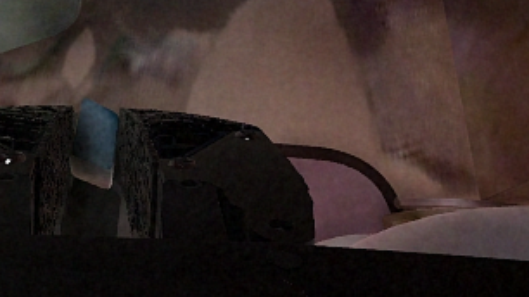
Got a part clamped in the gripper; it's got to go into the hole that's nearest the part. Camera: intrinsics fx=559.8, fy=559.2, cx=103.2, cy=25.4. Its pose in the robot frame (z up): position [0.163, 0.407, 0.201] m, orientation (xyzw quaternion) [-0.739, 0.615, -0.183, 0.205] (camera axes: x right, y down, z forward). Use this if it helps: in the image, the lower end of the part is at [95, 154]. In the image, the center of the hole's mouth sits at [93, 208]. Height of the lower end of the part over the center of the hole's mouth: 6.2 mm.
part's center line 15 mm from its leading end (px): [96, 132]
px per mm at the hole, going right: 3.4
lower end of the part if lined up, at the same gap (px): [93, 202]
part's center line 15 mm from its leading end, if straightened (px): [95, 136]
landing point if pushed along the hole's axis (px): [95, 161]
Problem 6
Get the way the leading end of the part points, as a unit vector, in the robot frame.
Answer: [-0.07, 0.00, -1.00]
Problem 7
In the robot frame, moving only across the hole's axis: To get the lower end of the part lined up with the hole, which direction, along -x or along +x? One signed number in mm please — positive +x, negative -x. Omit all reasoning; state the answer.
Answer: -14.0
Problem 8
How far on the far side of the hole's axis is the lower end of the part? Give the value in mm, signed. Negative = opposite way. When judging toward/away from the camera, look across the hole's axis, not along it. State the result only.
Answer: 14.1
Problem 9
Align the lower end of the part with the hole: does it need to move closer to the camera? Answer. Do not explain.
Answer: yes
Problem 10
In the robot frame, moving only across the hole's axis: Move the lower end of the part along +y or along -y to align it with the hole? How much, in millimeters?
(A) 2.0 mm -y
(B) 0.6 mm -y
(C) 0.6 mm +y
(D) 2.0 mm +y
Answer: A
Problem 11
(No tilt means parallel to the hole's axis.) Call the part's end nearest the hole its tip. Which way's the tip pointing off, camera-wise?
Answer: Toward the camera.
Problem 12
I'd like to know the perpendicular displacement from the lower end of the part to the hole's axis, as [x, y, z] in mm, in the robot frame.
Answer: [-14.0, -2.0, 0.0]
